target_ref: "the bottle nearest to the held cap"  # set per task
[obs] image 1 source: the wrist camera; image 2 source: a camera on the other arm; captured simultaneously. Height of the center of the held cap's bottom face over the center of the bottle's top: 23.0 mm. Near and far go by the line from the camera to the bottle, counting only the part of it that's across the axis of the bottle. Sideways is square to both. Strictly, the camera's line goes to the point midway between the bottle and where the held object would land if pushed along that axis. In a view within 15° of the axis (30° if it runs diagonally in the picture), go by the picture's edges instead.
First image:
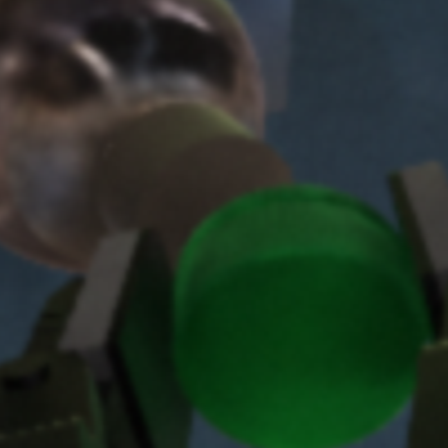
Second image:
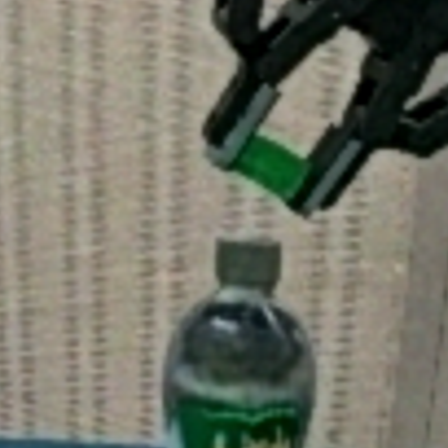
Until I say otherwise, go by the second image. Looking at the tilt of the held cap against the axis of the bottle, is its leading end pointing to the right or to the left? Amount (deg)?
Left, 26.2 deg
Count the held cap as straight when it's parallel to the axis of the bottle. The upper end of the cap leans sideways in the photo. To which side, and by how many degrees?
Right, 26.2°
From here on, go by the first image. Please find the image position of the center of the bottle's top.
[218, 218]
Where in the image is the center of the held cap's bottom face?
[294, 287]
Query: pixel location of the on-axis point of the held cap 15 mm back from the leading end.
[300, 349]
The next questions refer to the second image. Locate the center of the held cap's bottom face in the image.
[254, 182]
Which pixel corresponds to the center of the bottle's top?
[249, 239]
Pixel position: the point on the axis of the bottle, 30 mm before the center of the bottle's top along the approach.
[254, 165]
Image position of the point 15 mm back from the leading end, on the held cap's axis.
[274, 150]
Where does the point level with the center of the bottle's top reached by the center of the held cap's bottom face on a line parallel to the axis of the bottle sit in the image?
[250, 239]
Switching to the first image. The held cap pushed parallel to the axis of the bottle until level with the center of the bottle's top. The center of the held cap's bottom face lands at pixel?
[215, 219]
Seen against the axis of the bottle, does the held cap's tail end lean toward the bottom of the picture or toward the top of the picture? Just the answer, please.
Down
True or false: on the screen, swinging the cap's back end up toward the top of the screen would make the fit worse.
False
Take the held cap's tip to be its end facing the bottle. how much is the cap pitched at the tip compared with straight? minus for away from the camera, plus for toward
-17.3°
